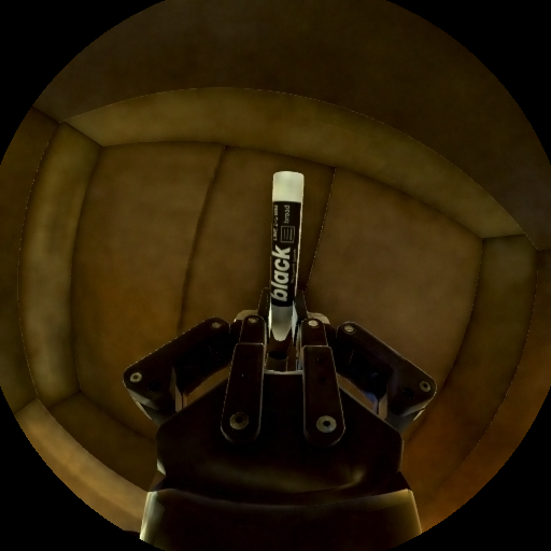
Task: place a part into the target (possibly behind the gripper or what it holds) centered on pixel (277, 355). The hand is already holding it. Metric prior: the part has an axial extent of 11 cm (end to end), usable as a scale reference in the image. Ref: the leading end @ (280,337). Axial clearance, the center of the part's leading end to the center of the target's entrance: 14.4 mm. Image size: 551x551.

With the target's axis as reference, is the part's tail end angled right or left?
left

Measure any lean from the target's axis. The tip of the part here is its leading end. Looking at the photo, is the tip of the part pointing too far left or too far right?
It's pointing too far right.

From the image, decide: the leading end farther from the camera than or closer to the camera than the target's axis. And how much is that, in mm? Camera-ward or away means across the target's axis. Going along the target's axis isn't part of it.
0 mm

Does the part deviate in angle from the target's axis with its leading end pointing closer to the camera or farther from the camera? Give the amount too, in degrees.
farther, 12°

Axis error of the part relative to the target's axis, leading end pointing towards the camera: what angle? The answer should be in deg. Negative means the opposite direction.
-12
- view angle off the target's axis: 65°
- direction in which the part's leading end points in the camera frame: [-0.04, 0.96, 0.26]
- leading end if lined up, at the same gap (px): (280,337)
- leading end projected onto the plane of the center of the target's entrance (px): (277,355)
